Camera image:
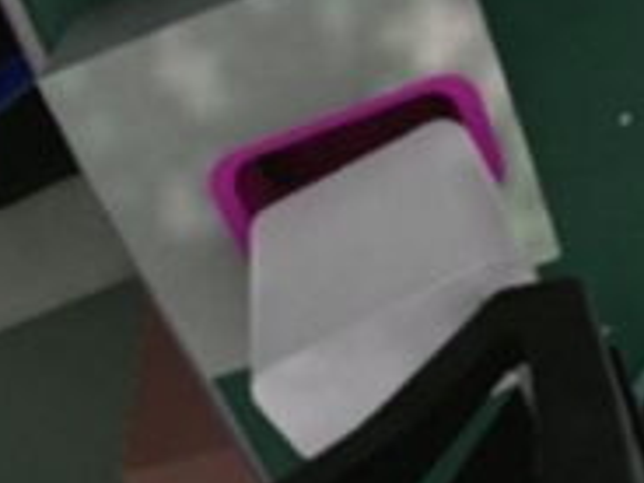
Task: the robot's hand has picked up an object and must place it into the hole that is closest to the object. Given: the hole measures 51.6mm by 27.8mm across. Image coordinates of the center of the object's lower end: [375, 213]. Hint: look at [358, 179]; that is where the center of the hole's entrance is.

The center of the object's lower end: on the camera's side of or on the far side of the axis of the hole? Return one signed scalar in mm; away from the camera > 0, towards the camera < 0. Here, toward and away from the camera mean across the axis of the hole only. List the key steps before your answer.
Leading end at [375, 213], hole at [358, 179]
Gap along the axis ≈ 7.2 mm
Pushed straight in, it lands at [372, 197]
Its miss has a component of 19.8 px away from the camera
Scale that way ≈ 3.99 px/mm
Offset = 19.8 / 3.99 = 5.0 mm
Answer: 5.0
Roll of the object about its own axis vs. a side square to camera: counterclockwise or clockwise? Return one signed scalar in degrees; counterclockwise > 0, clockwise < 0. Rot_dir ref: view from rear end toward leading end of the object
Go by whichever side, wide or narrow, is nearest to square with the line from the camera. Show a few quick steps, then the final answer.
Across its leading end, its midline runs from [272, 266] to [482, 158]
Square to the camera, that would run from [259, 238] to [492, 188]
So it's rolled about 18° counterclockwise
Answer: 18
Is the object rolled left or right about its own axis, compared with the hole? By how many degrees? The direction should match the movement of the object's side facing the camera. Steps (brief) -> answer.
Across its leading end, its midline runs from [272, 266] to [482, 158]
Matched to the hole, that would run from [265, 253] to [488, 171]
So it's rolled about 8° left
Answer: 8° left
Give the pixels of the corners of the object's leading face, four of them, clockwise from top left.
[239, 221], [454, 108], [508, 204], [304, 307]
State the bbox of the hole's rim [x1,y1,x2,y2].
[223, 82, 489, 267]
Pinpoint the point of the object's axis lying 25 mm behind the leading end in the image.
[390, 282]
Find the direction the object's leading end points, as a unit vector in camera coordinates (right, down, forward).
[-0.08, -0.38, 0.92]
